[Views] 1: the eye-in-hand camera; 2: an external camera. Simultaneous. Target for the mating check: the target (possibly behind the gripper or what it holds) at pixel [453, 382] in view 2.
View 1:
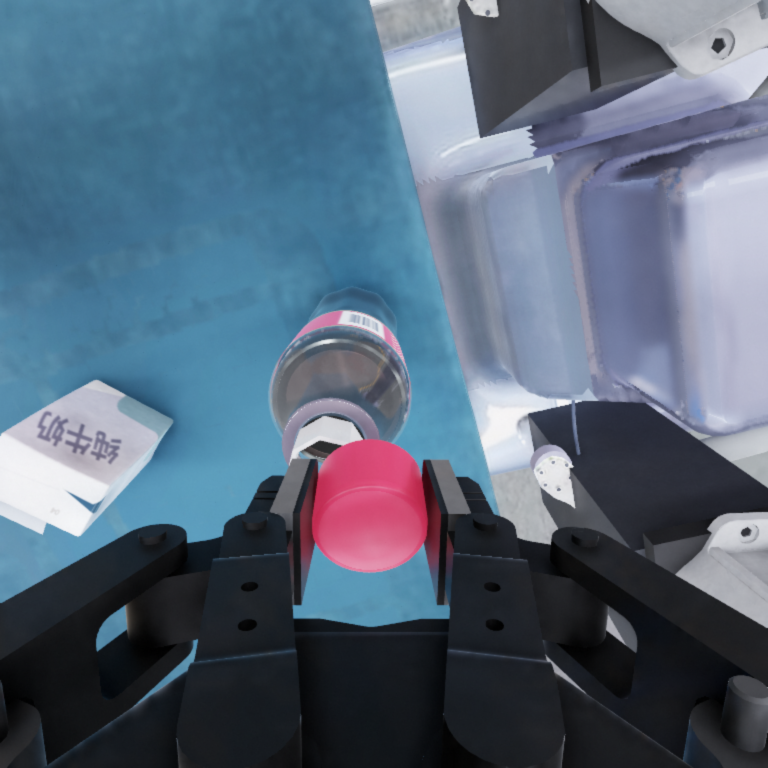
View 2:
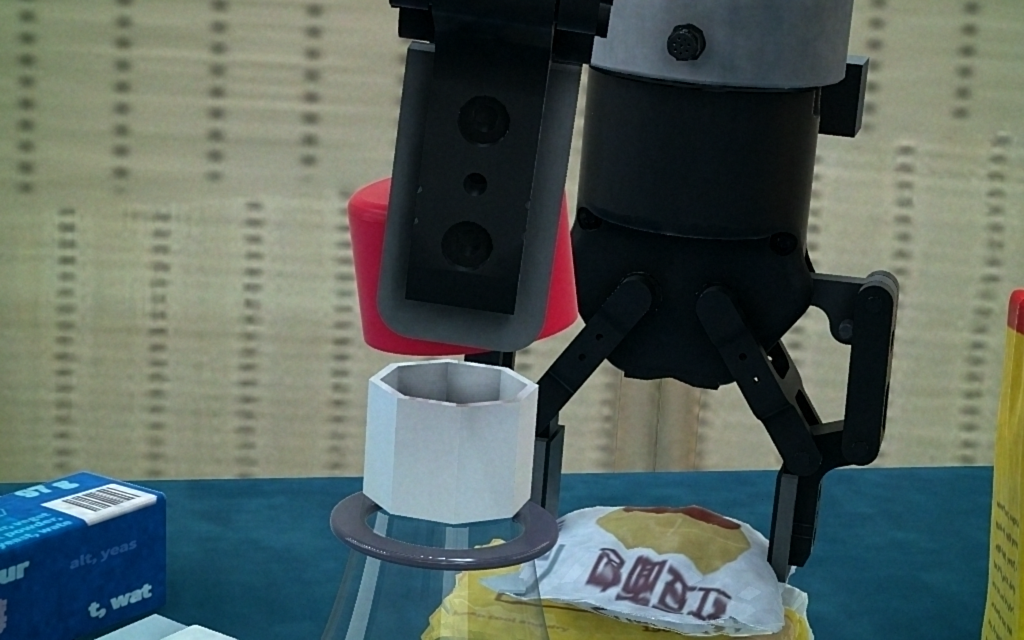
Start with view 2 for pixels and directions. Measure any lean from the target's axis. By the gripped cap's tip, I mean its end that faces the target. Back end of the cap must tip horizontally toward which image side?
Right

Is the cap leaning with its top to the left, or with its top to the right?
Top to the left

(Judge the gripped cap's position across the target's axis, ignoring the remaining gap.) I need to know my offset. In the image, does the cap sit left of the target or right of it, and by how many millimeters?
Right of it, 1.9 mm

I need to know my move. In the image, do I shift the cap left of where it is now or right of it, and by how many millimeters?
Left of it, 1.9 mm

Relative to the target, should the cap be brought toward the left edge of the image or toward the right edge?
It should be brought toward the left edge.

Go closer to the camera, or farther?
Farther.
